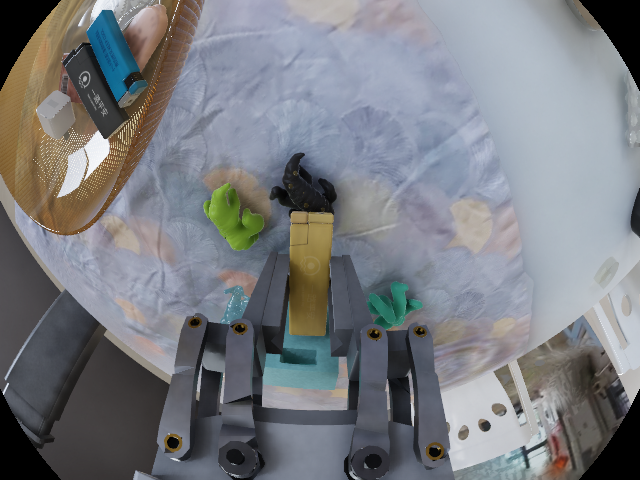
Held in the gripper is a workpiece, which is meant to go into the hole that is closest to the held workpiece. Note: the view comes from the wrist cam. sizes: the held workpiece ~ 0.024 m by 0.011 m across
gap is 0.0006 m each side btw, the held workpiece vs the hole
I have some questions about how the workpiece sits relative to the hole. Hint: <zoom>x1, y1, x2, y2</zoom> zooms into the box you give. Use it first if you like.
<zoom>160, 160, 400, 400</zoom>
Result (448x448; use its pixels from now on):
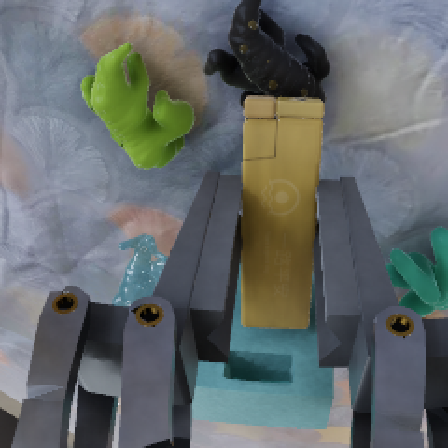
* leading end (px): [274, 321]
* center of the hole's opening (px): [259, 366]
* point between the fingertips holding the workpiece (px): [279, 207]
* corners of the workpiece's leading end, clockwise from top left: [242, 311], [306, 313], [308, 330], [240, 328]
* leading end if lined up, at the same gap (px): [259, 355]
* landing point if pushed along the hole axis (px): [274, 332]
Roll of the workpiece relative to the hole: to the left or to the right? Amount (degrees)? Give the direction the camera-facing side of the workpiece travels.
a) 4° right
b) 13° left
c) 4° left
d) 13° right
a
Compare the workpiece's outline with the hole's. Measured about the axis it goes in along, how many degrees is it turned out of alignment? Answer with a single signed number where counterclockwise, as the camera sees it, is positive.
+4 degrees
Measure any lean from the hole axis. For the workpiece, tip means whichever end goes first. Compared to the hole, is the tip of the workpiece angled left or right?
Left.
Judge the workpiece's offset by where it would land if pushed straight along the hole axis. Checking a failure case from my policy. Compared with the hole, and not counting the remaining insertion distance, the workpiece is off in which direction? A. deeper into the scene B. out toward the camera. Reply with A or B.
A
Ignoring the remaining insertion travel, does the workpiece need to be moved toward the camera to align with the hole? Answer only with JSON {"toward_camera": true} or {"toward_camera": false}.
{"toward_camera": true}
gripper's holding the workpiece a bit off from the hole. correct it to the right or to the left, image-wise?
to the left
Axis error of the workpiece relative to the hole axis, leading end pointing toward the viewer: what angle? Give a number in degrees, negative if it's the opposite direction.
+20
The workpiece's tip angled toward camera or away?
toward
